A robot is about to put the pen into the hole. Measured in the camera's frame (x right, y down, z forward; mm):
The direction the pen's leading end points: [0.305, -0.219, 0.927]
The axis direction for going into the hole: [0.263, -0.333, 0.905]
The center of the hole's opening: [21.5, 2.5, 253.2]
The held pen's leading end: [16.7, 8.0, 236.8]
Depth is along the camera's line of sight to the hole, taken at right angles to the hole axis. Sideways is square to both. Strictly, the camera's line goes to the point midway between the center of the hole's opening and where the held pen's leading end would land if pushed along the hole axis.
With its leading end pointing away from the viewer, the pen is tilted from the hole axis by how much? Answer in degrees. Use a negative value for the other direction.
5

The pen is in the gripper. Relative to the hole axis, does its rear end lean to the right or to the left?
Left

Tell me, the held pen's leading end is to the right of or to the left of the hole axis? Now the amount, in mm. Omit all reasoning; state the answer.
0 mm

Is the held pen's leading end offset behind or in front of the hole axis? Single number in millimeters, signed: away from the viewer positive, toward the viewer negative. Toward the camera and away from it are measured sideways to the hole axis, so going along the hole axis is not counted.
0
